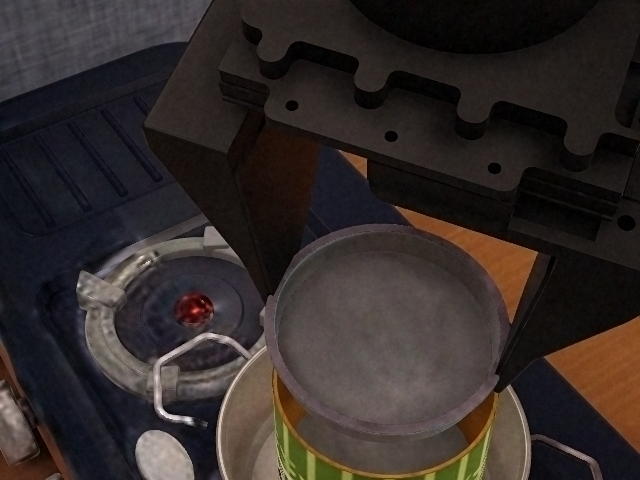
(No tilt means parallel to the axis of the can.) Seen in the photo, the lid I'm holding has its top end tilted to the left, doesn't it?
No

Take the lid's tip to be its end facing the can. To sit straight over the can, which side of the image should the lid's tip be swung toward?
Right

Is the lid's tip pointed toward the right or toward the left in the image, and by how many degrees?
Toward the left, 2°

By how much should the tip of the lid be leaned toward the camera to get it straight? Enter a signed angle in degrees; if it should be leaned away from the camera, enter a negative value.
6°

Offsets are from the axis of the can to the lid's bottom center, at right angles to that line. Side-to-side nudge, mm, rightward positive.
1.1 mm
